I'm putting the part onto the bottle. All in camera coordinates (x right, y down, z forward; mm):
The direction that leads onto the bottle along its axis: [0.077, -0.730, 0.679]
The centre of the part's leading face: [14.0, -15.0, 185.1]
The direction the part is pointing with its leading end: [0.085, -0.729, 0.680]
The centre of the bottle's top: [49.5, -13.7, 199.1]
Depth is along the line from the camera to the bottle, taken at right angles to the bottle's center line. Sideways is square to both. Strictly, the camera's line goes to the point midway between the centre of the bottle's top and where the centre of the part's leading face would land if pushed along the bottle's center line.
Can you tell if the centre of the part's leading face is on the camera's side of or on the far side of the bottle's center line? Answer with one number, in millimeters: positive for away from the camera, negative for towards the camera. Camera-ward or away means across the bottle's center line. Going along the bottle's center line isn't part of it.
-16.4
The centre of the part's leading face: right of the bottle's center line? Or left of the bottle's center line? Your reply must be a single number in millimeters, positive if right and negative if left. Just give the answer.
-32.6
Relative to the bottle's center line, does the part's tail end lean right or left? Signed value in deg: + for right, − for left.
0
